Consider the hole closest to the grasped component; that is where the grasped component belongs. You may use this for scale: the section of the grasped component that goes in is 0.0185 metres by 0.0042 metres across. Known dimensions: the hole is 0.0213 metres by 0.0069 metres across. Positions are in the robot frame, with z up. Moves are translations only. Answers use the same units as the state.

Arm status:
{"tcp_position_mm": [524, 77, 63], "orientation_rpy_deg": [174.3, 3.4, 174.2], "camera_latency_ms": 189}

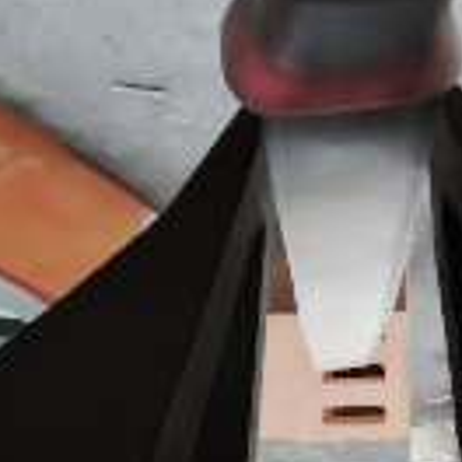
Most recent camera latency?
189 ms

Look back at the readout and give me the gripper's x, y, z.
[524, 77, 63]
